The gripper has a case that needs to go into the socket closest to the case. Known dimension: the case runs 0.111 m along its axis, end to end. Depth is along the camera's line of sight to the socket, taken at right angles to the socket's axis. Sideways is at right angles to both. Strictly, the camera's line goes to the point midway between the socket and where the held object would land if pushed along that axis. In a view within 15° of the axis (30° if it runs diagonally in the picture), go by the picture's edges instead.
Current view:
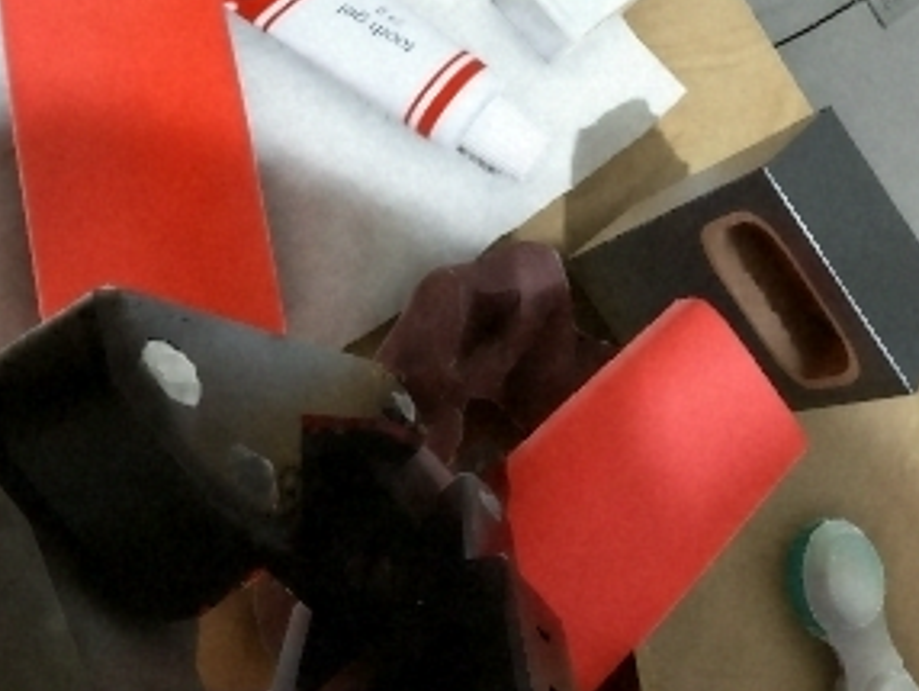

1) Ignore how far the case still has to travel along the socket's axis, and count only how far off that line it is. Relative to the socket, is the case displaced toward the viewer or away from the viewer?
Away from the viewer

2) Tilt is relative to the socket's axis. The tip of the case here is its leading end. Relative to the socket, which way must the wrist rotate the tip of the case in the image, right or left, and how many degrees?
Left, 5 degrees

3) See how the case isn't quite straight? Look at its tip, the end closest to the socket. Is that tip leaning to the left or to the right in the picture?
Right

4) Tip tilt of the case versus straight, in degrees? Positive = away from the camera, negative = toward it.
-15°

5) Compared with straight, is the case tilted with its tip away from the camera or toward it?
It's tilted with its tip toward the camera.

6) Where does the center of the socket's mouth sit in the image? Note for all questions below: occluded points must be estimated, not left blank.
(777,302)

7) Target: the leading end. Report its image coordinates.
(740,372)

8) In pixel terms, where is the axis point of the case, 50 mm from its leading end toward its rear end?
(563,557)

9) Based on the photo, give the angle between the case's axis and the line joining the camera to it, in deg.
70°

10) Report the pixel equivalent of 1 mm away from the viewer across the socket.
2.8

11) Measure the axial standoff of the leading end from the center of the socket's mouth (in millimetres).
19.9 mm

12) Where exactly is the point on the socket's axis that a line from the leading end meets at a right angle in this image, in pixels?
(733,356)

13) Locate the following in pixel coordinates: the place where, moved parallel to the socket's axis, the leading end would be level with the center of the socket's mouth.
(784,318)

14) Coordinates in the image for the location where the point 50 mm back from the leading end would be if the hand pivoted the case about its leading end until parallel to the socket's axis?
(590,561)
